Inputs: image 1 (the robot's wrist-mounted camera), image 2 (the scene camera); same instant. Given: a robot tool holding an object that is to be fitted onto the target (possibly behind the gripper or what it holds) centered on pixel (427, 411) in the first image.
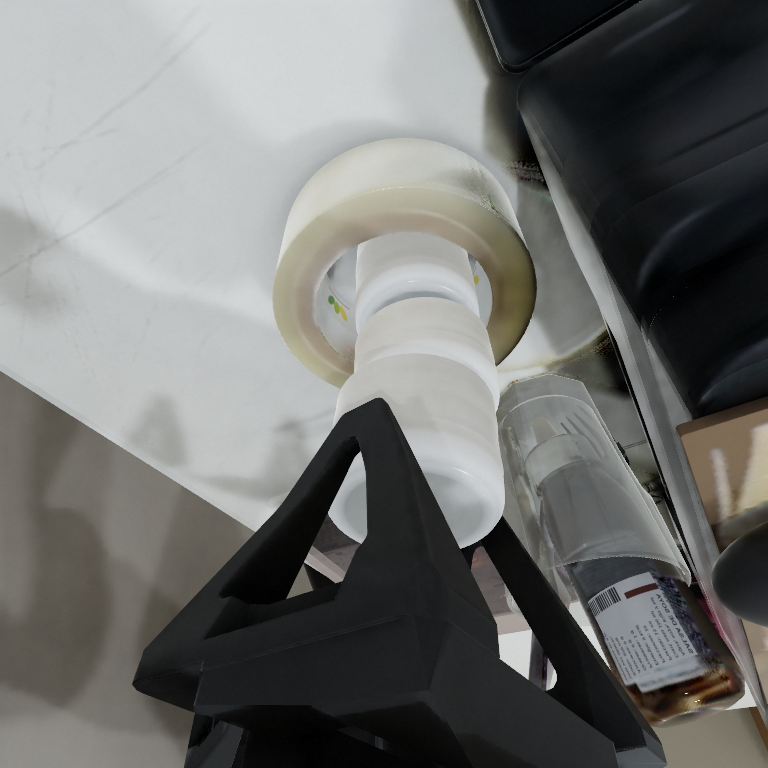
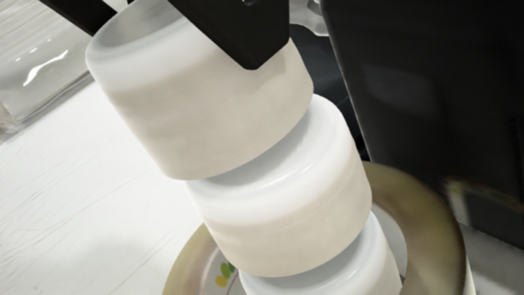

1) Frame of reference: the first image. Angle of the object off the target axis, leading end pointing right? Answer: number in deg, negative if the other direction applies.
+4
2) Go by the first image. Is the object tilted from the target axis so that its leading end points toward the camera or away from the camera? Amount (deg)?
away, 3°
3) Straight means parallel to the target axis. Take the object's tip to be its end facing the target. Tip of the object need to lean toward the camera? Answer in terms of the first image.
Yes
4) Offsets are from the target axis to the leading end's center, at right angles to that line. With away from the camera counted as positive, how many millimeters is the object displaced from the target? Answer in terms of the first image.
-6.8 mm
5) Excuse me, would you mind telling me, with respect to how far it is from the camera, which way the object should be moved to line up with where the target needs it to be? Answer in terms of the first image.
Farther from the camera
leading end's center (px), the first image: (415, 413)
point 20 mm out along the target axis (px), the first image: (432, 457)
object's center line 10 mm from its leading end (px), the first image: (414, 435)
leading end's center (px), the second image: (231, 118)
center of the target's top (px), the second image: (257, 138)
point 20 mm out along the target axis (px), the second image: (231, 84)
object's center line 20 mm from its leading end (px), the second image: (199, 64)
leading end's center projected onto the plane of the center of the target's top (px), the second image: (239, 133)
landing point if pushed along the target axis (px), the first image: (414, 399)
